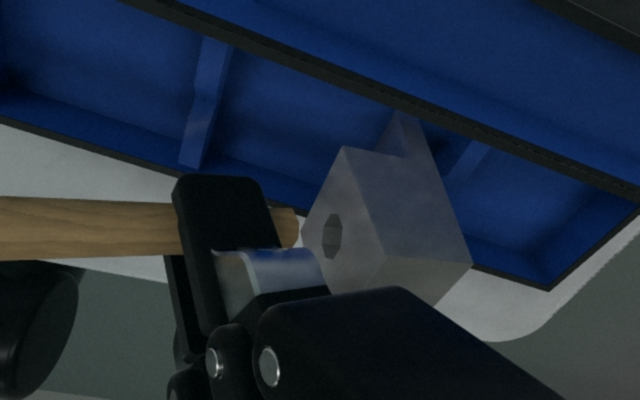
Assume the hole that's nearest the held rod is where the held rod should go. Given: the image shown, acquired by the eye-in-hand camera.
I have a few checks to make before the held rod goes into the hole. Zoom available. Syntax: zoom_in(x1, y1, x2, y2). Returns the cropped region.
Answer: zoom_in(250, 170, 370, 290)
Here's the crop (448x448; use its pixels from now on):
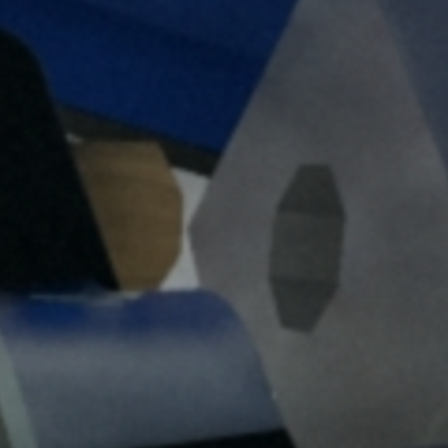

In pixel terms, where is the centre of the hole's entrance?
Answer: (304, 247)

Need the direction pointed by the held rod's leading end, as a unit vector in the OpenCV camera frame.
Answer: [0.80, 0.05, 0.60]

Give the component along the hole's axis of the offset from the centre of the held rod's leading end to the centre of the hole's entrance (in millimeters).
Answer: 12 mm

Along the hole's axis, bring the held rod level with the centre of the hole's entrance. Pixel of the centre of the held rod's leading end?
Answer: (289, 237)

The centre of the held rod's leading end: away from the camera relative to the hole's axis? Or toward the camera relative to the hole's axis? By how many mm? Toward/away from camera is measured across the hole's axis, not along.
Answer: away, 3 mm

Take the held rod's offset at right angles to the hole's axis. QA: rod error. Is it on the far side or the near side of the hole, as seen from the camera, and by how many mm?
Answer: Far side, 3 mm

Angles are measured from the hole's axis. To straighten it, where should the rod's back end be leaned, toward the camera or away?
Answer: It should be leaned away from the camera.

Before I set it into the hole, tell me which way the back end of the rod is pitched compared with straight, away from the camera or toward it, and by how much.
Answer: Toward the camera by 13.9°

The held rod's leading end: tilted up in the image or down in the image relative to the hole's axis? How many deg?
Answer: up, 5.3°
